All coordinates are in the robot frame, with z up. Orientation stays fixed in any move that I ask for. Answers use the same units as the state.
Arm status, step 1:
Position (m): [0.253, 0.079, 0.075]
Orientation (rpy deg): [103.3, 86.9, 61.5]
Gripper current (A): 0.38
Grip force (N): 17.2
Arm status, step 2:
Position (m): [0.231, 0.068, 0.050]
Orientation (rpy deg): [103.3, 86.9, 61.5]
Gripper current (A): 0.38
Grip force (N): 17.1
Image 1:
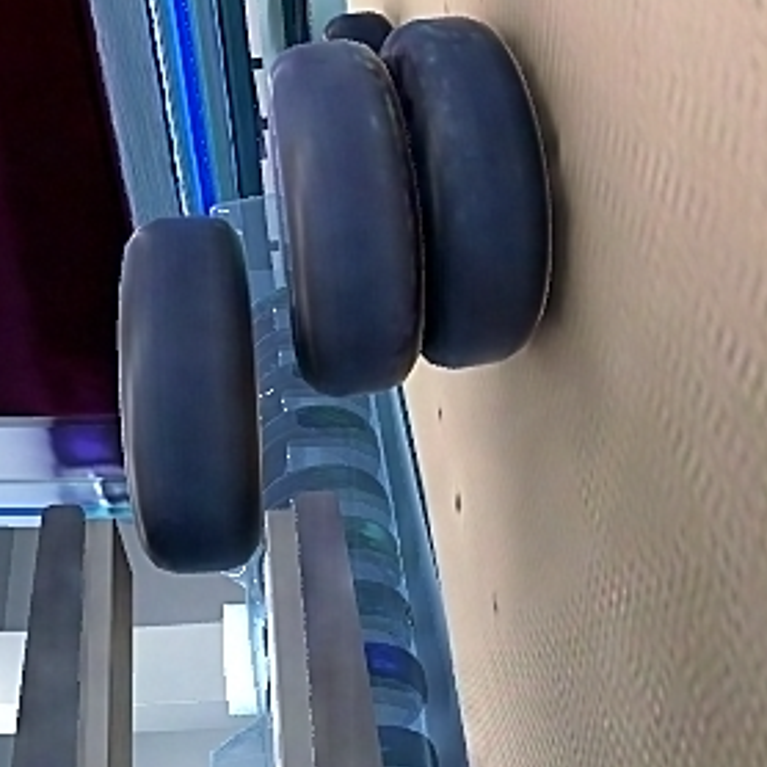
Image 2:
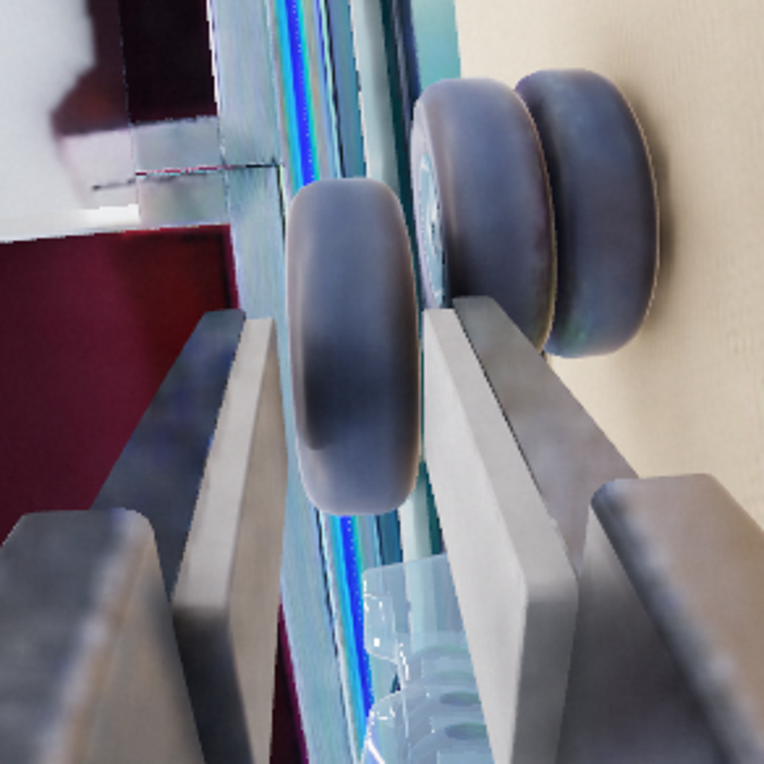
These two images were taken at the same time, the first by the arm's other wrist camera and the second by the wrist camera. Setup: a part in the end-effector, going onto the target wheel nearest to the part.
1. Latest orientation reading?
[103.3, 86.9, 61.5]

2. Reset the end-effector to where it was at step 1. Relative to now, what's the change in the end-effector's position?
[0.022, 0.011, 0.025]
